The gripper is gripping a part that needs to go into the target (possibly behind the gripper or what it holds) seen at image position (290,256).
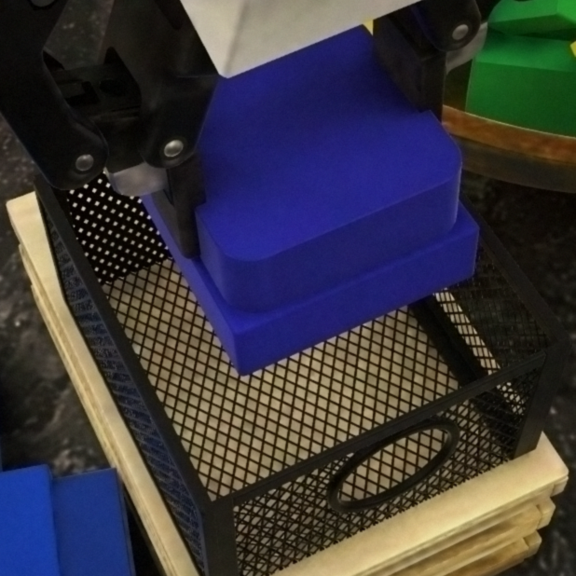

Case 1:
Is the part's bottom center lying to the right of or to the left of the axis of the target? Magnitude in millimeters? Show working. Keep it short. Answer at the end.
Bottom at (301, 233), target at (290, 256)
Gap along the axis ≈ 5.0 mm
Pushed straight in, it lands at (301, 244)
Its miss has a component of 10.6 px to the right
Scale that way ≈ 3.92 px/mm
Offset = 10.6 / 3.92 = 2.7 mm
Final answer: 2.7 mm right
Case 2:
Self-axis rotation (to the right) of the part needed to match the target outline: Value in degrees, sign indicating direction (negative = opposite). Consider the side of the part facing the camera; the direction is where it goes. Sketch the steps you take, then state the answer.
Across its bottom, its midline runs from (186, 281) to (411, 187)
Matched to the target, that would run from (186, 282) to (411, 186)
So it's rolled about 1° to the left
Final answer: 1
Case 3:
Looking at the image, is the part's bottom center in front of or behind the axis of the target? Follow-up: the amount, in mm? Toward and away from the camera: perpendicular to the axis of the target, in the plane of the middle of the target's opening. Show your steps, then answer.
Bottom at (301, 233), target at (290, 256)
Gap along the axis ≈ 5.0 mm
Pushed straight in, it lands at (301, 244)
Its miss has a component of 11.4 px away from the viewer
Scale that way ≈ 3.2 px/mm
Offset = 11.4 / 3.2 = 3.6 mm
Final answer: 3.6 mm behind
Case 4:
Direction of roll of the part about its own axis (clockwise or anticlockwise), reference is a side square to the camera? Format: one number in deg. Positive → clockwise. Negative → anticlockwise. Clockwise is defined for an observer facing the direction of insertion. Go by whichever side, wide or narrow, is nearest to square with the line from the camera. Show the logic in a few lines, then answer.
Across its bottom, its midline runs from (186, 281) to (411, 187)
Square to the camera, that would run from (175, 240) to (427, 225)
So it's rolled about 24° anticlockwise
Final answer: -24
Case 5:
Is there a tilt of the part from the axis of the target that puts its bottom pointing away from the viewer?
No
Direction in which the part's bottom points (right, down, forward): [0.05, 0.57, 0.82]
